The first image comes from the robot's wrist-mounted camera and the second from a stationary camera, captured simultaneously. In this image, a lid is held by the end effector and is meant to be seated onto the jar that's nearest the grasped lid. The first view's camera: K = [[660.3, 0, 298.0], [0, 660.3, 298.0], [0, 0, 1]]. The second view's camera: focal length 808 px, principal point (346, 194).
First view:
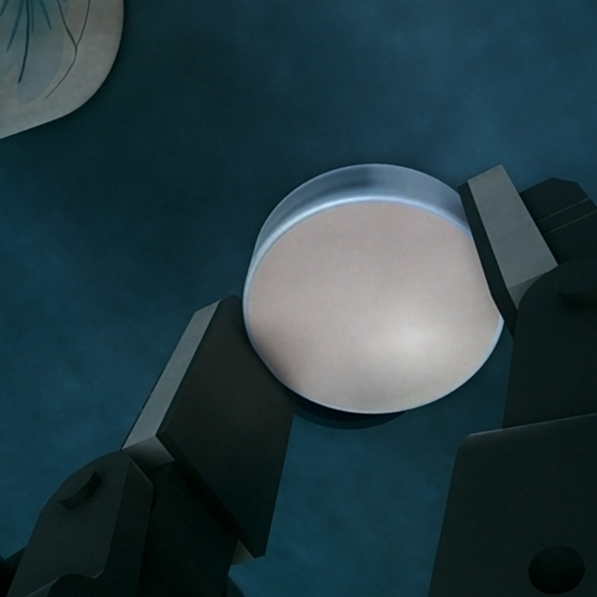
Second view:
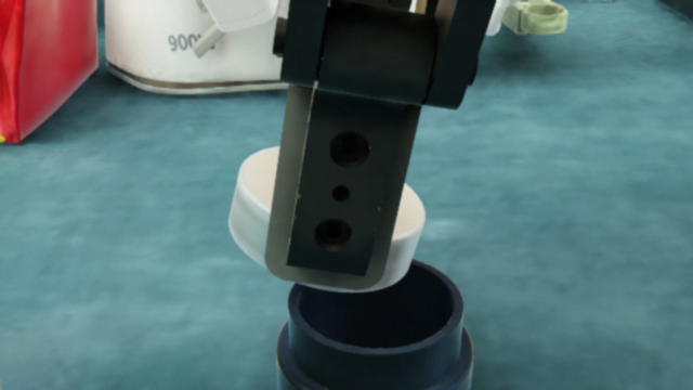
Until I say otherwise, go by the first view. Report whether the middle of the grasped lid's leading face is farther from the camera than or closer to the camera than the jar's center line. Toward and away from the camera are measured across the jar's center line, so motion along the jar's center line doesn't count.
closer
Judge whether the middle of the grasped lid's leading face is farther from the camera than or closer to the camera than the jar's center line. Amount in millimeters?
17.2 mm closer
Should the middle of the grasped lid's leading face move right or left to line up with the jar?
left
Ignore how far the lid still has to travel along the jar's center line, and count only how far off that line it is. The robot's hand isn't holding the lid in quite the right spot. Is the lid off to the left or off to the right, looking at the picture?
It's off to the right.
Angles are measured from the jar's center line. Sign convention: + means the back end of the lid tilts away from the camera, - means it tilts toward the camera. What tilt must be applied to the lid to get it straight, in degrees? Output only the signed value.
-10
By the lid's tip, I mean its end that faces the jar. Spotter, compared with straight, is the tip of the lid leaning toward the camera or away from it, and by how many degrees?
Toward the camera, 10°
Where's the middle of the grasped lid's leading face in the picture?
(370, 277)
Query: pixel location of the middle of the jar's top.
(340, 346)
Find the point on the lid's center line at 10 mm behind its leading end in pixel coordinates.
(371, 309)
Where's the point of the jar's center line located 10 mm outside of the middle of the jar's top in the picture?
(332, 369)
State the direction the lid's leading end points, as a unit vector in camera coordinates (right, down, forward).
[0.07, -0.53, 0.84]
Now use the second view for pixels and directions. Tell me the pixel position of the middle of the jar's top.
(375, 298)
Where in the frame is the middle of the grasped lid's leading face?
(320, 237)
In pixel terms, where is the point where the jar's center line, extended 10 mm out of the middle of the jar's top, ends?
(376, 257)
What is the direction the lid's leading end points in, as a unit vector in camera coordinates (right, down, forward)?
[-0.25, 0.86, 0.44]
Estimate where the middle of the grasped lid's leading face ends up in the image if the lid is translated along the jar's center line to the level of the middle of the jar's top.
(321, 265)
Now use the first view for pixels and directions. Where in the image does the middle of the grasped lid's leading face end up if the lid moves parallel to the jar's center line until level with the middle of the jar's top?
(374, 265)
